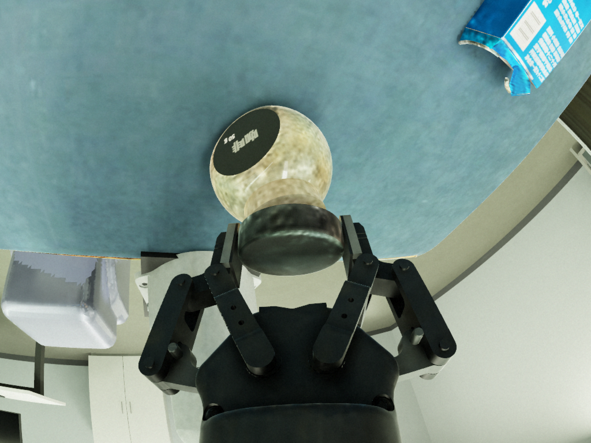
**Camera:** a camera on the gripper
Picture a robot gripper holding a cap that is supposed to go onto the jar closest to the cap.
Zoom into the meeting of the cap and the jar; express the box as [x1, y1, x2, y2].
[230, 160, 380, 310]
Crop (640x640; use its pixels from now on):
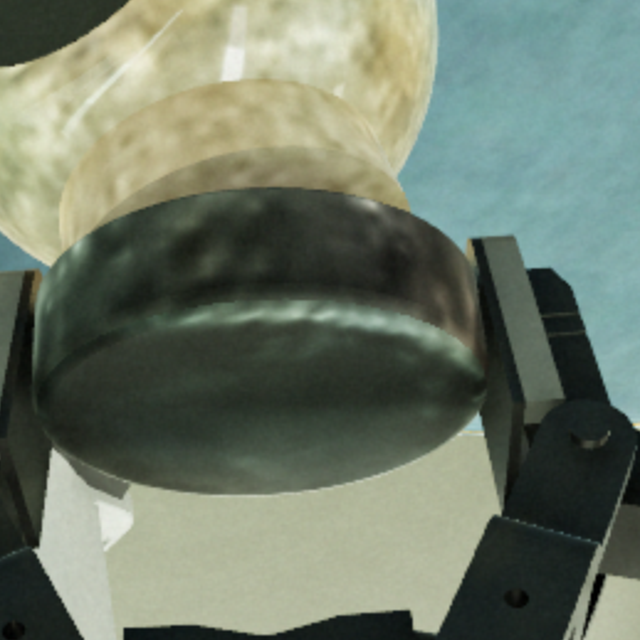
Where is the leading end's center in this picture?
[256, 313]
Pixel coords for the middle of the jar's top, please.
[243, 268]
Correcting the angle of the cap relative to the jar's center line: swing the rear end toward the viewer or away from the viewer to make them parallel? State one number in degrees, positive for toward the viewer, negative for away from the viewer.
3
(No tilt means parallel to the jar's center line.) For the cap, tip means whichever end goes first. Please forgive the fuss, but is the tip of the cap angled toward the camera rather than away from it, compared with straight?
Yes
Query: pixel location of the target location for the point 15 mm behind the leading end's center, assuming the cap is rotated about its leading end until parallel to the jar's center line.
[282, 399]
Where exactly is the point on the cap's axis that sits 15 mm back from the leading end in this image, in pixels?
[262, 405]
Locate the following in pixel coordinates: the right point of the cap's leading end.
[476, 288]
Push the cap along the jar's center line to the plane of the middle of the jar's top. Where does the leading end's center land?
[241, 260]
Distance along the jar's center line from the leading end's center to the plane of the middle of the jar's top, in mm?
10.0 mm
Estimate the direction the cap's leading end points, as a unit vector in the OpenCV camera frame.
[-0.06, -0.85, 0.53]
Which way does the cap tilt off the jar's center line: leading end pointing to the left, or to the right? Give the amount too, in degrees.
right, 11°
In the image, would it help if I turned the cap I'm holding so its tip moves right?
No
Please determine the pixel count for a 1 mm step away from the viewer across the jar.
3.8
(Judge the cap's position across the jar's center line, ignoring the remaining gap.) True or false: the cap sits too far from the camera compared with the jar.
False
